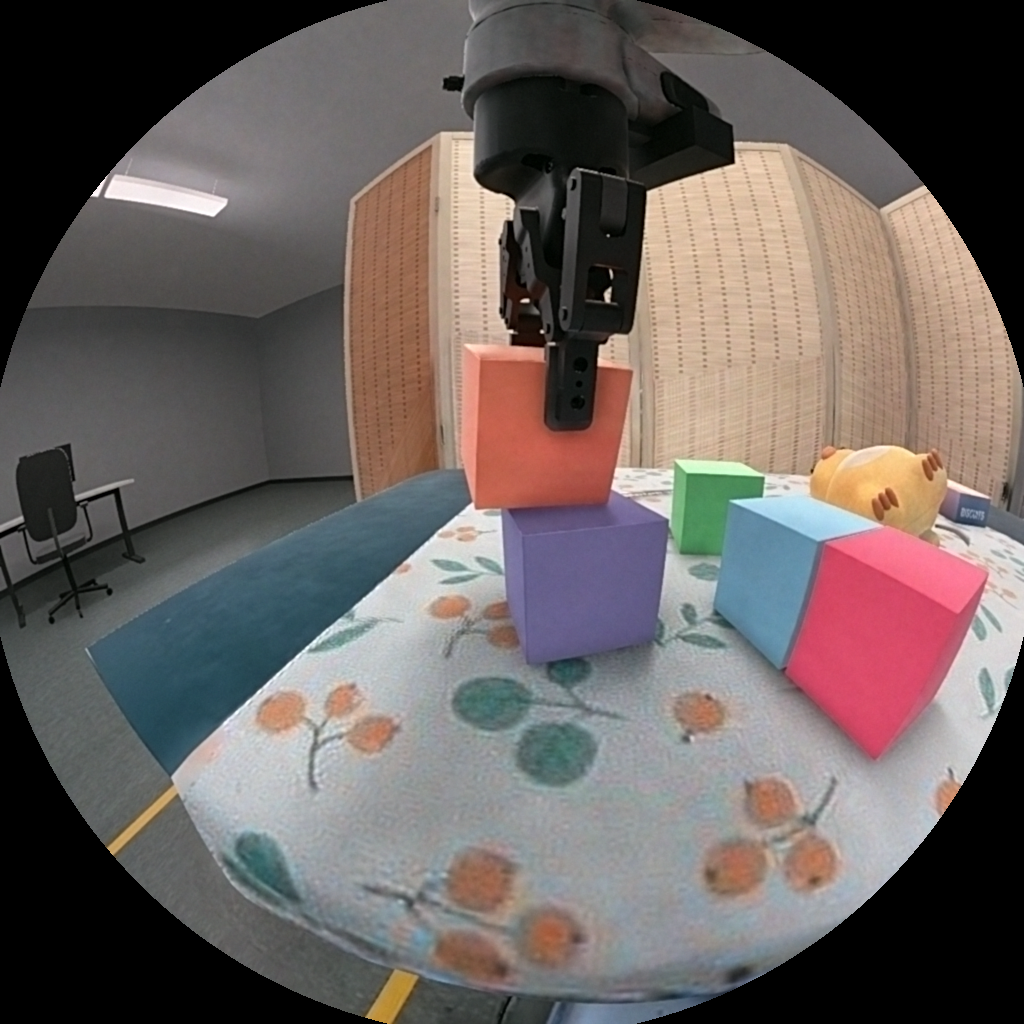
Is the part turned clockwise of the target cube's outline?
No.
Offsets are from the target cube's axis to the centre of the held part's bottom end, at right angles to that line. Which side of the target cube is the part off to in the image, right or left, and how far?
Left, 26.1 mm
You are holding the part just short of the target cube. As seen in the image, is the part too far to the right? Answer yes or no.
No
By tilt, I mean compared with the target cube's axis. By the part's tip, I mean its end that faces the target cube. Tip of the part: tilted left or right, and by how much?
Left by 8°
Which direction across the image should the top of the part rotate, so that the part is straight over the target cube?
Left
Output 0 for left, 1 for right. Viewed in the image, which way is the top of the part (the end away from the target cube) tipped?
1
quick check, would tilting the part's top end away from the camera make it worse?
no
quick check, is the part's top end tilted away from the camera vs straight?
no
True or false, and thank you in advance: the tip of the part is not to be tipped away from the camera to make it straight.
True
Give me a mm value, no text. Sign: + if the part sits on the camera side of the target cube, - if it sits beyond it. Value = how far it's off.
-20.6
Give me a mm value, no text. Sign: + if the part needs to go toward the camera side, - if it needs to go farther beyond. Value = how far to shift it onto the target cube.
20.6
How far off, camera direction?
20.6 mm too far from the camera.
